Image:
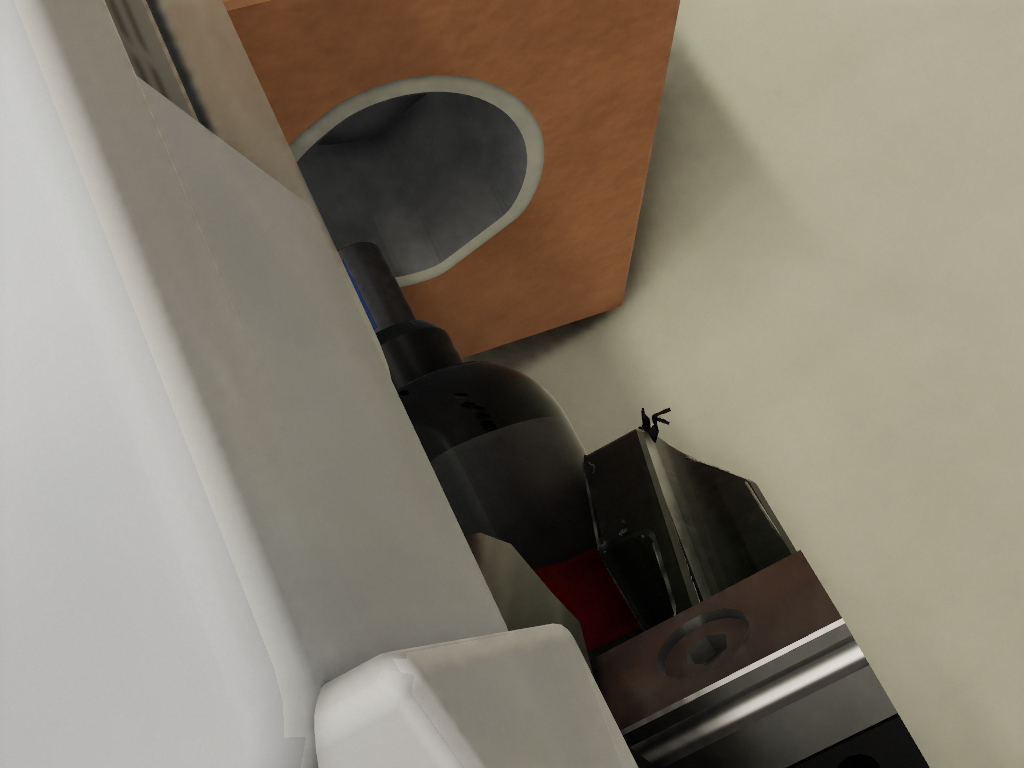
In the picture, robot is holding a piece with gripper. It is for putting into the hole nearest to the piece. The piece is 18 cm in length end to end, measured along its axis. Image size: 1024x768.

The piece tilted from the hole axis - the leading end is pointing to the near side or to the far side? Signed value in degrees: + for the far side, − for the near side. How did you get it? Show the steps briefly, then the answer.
If it were straight, the piece would be seen about 53° from end-on
It's seen about 65° from end-on
Its rear end leans 65 - 53 = 12° to the far side, so its leading end points to the near side
=> -12
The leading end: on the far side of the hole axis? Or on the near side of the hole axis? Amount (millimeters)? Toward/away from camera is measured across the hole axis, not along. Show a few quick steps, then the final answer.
Leading end at (346, 261), hole at (407, 193)
Gap along the axis ≈ 2.5 mm
Pushed straight in, it lands at (340, 248)
Its miss has a component of 24.1 px to the far side
Scale that way ≈ 4.46 px/mm
Offset = 24.1 / 4.46 = 5.4 mm
=> far side, 5.4 mm
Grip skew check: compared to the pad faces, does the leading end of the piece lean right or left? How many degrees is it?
0°
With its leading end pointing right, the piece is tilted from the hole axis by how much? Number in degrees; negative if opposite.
-4
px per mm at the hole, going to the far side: 4.6
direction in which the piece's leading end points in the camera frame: [-0.45, -0.85, 0.26]
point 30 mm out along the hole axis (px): (484, 361)
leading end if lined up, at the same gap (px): (413, 206)
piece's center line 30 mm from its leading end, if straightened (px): (415, 431)
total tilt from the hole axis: 13°
